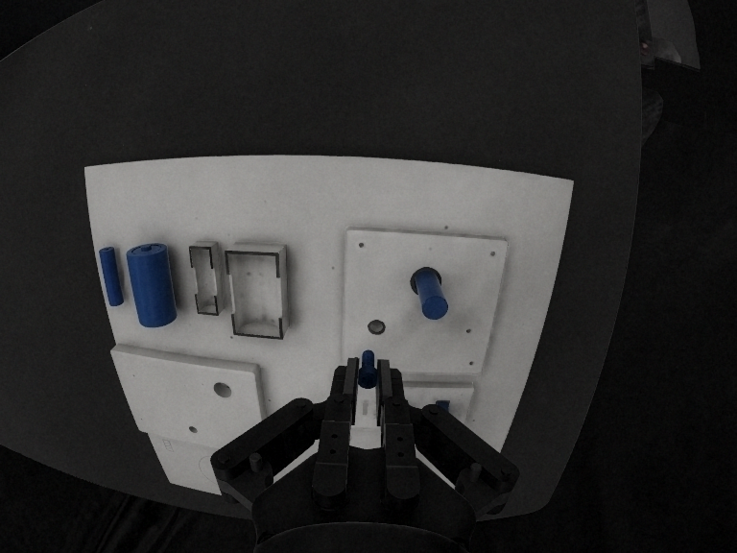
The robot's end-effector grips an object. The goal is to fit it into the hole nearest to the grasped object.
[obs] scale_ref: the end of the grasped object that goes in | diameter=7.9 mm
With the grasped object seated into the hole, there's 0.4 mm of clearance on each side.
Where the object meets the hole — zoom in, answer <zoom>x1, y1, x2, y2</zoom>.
<zoom>330, 310, 430, 410</zoom>
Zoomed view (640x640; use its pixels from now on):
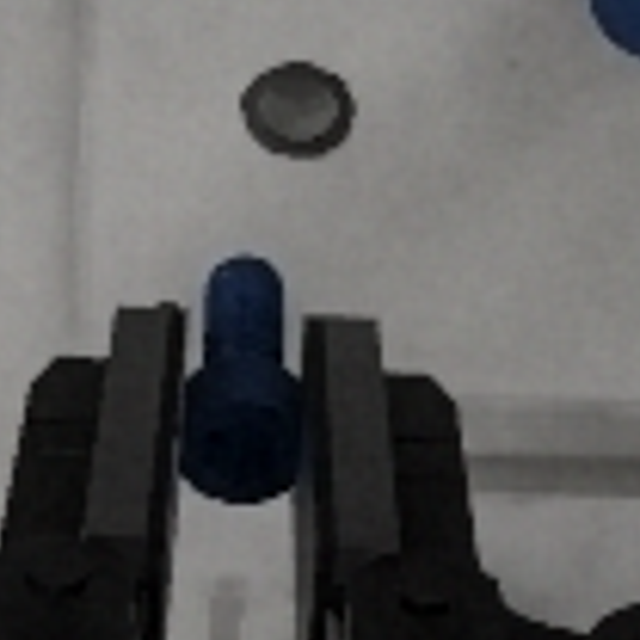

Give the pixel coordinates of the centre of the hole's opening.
[298, 111]

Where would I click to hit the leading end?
[245, 287]

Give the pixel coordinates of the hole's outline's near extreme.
[299, 76]

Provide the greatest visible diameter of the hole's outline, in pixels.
77

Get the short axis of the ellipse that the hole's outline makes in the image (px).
66

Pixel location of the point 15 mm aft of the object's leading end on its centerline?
[243, 373]

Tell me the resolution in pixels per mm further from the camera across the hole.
7.7

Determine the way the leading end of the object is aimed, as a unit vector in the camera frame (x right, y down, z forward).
[0.01, -0.37, 0.93]

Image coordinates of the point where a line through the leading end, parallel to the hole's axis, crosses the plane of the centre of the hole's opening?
[253, 122]

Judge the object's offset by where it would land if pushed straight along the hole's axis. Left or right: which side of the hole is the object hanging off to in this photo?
left

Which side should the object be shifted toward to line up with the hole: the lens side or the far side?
the lens side

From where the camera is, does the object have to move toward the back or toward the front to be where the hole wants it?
front

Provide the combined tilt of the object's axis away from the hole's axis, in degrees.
0.9
